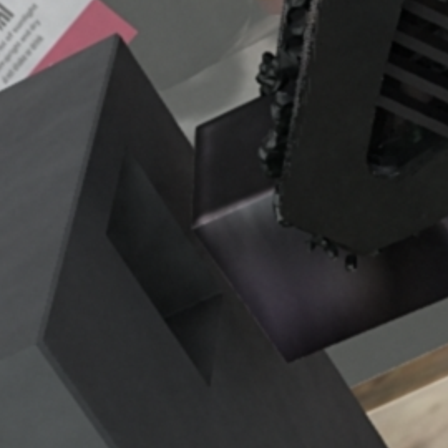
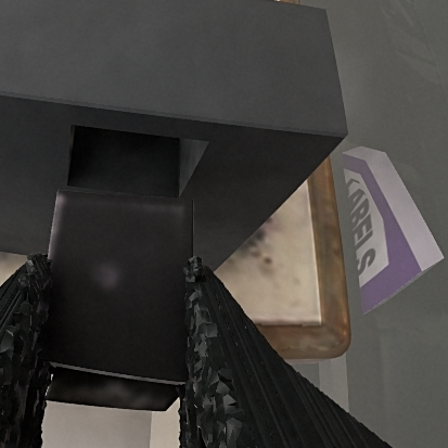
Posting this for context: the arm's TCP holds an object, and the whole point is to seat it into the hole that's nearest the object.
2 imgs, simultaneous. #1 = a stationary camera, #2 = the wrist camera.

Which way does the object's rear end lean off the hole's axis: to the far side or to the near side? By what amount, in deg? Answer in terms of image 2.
1° to the far side

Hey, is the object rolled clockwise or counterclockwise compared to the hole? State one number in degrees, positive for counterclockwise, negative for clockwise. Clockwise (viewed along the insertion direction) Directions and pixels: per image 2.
8

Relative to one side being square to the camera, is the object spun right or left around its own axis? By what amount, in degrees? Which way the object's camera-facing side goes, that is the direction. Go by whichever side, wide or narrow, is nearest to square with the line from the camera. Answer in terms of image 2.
3° left

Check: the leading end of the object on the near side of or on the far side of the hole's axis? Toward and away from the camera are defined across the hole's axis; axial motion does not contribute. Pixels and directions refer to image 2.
far side

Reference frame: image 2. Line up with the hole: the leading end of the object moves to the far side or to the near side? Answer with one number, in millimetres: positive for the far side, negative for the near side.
-2
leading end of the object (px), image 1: [239, 244]
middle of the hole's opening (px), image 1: [167, 264]
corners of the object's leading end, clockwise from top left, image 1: [193, 125], [285, 258], [286, 365], [189, 228]
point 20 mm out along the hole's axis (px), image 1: [287, 208]
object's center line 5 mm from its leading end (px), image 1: [270, 231]
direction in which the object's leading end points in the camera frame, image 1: [-0.85, 0.39, 0.34]
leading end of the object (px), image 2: [126, 218]
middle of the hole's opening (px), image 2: [131, 166]
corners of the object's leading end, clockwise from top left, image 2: [57, 187], [194, 197], [182, 242], [73, 234]
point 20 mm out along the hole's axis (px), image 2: [123, 258]
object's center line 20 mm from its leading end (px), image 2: [117, 316]
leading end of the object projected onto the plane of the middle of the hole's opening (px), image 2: [130, 170]
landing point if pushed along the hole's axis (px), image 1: [174, 274]

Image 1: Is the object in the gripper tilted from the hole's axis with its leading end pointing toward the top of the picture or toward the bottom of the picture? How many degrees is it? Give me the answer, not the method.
1° up

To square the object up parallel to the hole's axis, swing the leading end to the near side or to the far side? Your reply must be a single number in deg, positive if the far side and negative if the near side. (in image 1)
0
